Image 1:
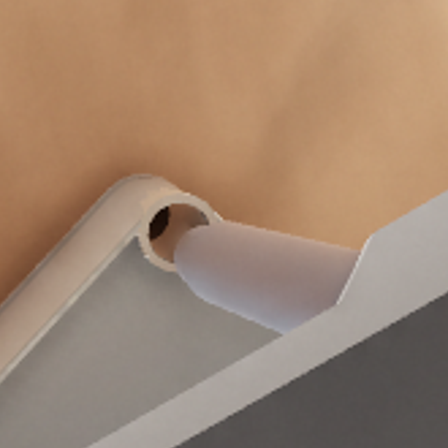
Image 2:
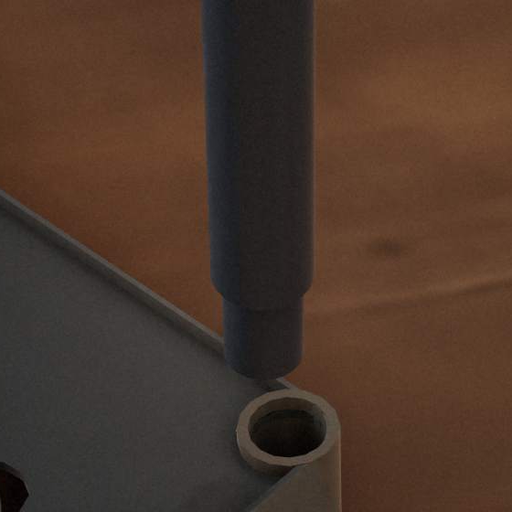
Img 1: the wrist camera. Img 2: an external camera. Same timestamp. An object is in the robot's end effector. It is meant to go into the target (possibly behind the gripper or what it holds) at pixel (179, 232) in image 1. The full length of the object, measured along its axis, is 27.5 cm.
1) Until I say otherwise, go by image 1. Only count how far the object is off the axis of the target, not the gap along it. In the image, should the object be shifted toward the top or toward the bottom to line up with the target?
Toward the top
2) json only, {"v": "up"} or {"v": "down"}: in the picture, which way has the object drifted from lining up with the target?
{"v": "down"}
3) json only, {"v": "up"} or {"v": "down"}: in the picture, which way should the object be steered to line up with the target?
{"v": "up"}
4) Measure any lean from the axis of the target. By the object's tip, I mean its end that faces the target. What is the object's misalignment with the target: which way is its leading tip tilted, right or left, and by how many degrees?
Left, 2 degrees
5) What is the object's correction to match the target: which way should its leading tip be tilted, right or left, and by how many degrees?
Right, 2 degrees
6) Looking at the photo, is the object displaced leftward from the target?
No
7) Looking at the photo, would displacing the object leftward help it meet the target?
Yes
